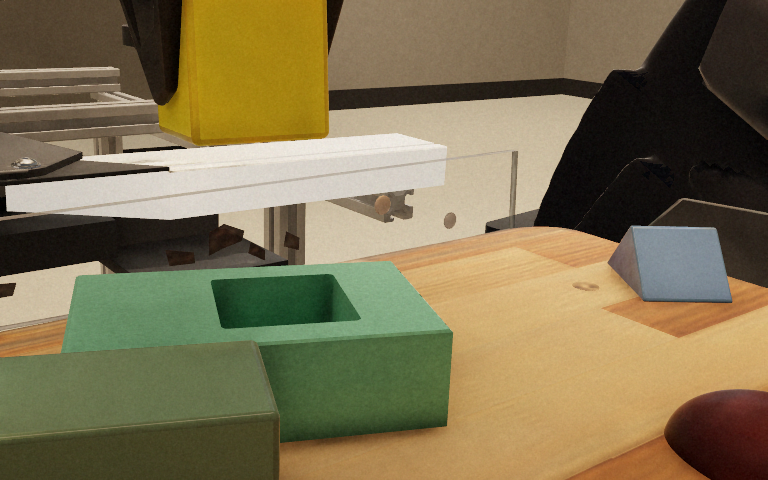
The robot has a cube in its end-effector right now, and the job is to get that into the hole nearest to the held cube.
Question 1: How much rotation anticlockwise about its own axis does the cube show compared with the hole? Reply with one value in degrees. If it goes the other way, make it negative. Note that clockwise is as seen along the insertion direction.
12

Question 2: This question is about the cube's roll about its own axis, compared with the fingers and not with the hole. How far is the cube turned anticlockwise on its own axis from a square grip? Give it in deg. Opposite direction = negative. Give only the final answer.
-3

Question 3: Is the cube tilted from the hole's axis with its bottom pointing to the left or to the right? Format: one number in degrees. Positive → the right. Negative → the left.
2

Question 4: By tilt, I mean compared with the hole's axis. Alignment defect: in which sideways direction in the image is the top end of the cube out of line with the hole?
Left

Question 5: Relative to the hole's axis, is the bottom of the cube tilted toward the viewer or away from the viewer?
Toward

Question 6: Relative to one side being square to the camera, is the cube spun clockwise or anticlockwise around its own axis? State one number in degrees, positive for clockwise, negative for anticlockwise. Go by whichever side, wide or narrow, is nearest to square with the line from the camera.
-18

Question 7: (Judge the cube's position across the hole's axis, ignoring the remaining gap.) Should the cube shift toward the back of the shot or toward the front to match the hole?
Toward the back

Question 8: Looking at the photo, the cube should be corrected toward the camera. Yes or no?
No

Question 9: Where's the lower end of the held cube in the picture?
[241, 135]

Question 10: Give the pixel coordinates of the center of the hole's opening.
[282, 298]

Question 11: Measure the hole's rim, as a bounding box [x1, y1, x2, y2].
[210, 273, 362, 329]

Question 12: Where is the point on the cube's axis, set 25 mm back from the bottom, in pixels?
[236, 14]

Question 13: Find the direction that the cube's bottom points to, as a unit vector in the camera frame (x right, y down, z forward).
[0.01, 0.97, 0.23]

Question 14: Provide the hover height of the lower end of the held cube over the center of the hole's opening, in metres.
0.0395 m

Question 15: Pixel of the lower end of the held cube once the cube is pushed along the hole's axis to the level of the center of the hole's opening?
[243, 309]

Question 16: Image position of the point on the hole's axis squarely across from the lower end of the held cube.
[283, 131]
